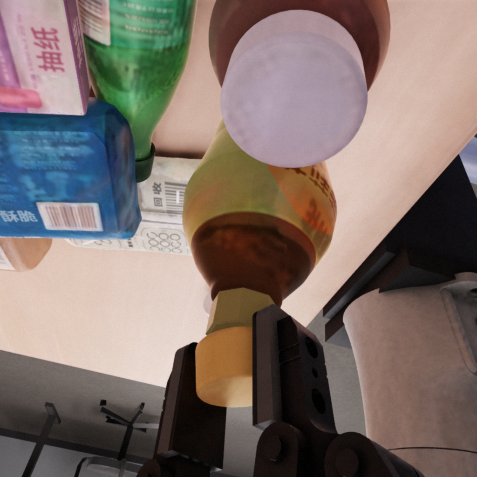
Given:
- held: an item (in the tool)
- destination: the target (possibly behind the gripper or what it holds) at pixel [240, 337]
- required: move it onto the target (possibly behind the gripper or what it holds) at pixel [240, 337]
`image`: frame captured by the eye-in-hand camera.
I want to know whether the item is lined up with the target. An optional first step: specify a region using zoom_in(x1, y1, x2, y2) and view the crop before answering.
zoom_in(170, 310, 310, 450)
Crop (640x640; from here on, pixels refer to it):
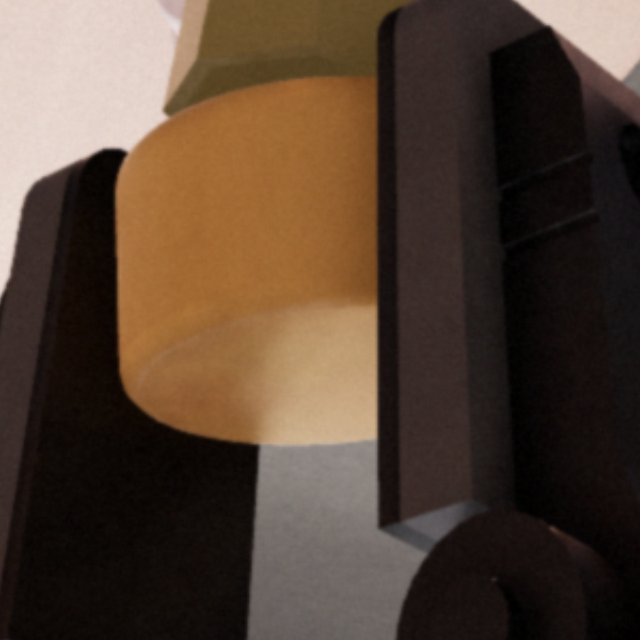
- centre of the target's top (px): (323, 127)
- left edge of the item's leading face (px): (115, 173)
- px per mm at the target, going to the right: 12.8
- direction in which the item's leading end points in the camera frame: [-0.07, -0.75, 0.66]
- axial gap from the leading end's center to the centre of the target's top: 3.4 mm
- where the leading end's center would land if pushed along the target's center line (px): (323, 125)
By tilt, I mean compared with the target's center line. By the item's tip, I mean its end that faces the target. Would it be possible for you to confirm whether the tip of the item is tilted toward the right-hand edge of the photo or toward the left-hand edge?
It is tilted toward the left-hand edge.
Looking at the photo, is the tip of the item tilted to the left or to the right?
To the left.
